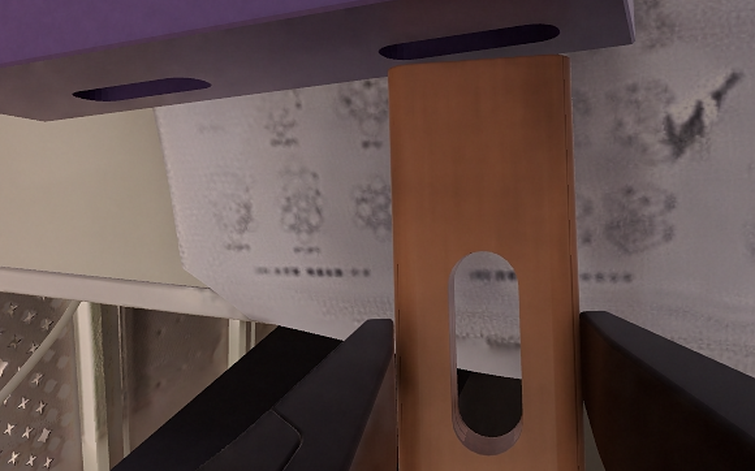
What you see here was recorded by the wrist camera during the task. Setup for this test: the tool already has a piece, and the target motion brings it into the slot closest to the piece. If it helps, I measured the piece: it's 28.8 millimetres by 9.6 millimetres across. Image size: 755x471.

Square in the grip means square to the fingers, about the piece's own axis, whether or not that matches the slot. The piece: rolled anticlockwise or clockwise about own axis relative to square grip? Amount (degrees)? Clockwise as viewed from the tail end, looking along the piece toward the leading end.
11 degrees anticlockwise

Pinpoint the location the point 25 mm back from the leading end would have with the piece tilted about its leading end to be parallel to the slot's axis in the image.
[484, 223]

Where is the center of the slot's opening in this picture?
[466, 43]

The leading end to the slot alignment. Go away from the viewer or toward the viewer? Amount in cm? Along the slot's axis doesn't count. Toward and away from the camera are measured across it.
0.02 cm away

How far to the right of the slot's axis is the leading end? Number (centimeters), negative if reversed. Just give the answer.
+0.16

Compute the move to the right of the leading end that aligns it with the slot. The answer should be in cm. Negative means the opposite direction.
-0.16

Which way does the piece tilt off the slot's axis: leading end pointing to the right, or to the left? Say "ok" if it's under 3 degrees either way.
ok

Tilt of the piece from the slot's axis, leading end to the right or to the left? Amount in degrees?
1 degree right

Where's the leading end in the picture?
[477, 66]

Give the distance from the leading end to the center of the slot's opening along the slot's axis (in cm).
0.40

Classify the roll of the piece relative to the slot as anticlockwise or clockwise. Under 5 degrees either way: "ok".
clockwise

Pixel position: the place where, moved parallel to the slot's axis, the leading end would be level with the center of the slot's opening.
[476, 42]

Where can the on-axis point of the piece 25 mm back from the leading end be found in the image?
[482, 223]

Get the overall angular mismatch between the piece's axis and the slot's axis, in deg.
1
